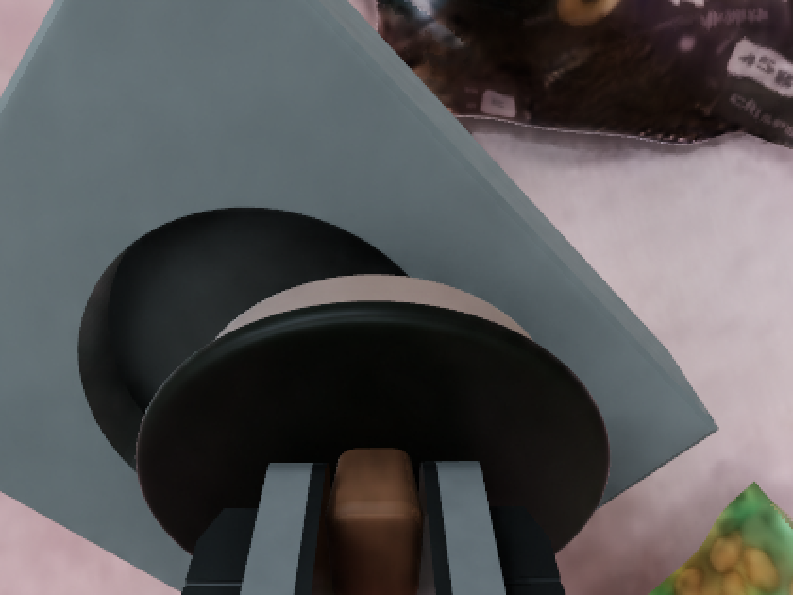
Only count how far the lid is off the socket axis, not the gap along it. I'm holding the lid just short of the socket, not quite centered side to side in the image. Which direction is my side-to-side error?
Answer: Rightward.
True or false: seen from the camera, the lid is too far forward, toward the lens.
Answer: True
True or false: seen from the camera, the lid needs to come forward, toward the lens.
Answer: False
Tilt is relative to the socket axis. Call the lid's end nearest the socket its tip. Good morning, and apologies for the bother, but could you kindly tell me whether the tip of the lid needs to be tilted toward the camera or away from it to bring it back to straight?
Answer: Away
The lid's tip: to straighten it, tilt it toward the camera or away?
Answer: Away, by 12°.
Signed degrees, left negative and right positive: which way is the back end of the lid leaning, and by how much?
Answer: +4°
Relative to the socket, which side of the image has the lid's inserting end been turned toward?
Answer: Left
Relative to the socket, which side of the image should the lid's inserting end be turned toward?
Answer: Right
